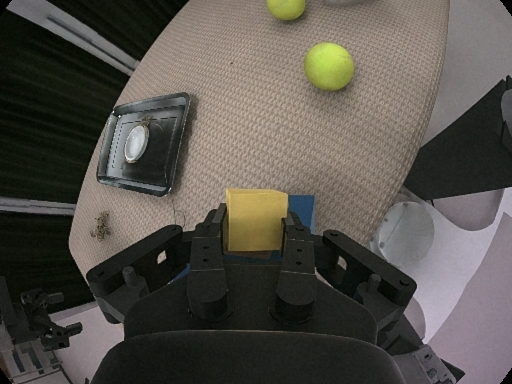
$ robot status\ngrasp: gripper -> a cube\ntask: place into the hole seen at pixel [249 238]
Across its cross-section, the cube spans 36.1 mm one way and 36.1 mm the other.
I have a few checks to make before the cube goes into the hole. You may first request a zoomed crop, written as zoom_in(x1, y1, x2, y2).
zoom_in(140, 170, 350, 380)
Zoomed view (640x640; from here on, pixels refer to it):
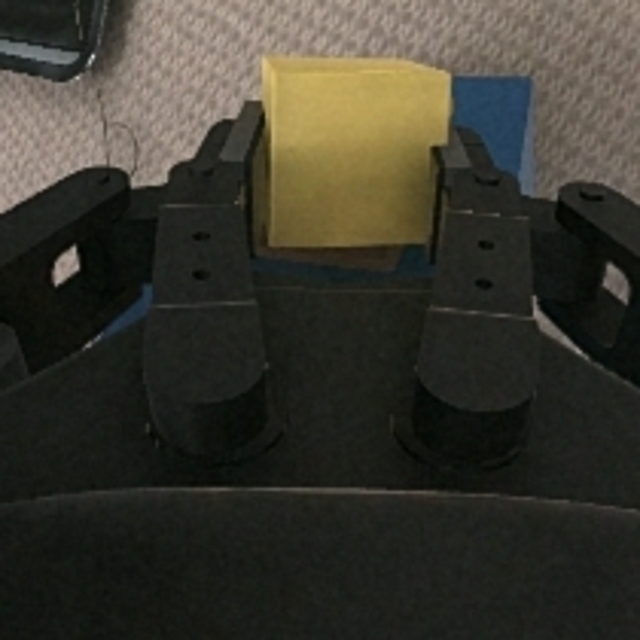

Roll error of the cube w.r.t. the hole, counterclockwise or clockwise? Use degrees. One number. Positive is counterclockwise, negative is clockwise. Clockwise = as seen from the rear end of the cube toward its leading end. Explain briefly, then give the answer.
Across its leading end, its midline runs from (264, 221) to (418, 217)
Matched to the hole, that would run from (271, 209) to (419, 230)
So it's rolled about 29° counterclockwise
So: 29

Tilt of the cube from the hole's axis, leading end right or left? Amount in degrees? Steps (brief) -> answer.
Leading end at (342, 220)
30 mm back along its center line: (347, 90)
If it were straight, that would be at (323, 104)
The difference has a component of 27.4 px right
At about 4.65 px/mm, that's 27.4 / 4.65 = 5.9 mm
Its rear end leans asin(5.9 / 30) = 11° that way, so its leading end points left
So: left, 11°

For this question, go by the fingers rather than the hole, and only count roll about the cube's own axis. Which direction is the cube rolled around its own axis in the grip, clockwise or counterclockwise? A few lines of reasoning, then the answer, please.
Across its leading end, its midline runs from (264, 221) to (418, 217)
Square in the fingers, that would run from (264, 216) to (420, 222)
So it's rolled about 10° counterclockwise
So: counterclockwise

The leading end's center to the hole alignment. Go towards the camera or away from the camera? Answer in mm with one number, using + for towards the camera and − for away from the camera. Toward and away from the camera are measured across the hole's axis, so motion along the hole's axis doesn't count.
-21.7

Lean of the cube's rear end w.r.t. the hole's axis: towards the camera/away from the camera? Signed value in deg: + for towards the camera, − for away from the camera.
-18

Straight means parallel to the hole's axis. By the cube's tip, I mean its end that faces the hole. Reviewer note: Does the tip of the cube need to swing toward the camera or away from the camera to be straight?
The tip needs to swing 18° away from the camera.

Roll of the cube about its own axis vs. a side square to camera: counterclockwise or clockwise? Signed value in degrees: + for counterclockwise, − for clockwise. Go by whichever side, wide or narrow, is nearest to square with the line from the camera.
11
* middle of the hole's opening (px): (334, 209)
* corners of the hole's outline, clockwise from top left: (296, 168), (417, 175), (382, 260), (244, 244)
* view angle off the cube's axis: 72°
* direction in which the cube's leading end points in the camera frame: [-0.04, 1.00, 0.08]
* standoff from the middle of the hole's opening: 12.0 mm
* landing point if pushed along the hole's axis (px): (349, 259)
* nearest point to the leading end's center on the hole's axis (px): (328, 172)
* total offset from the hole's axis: 21.7 mm
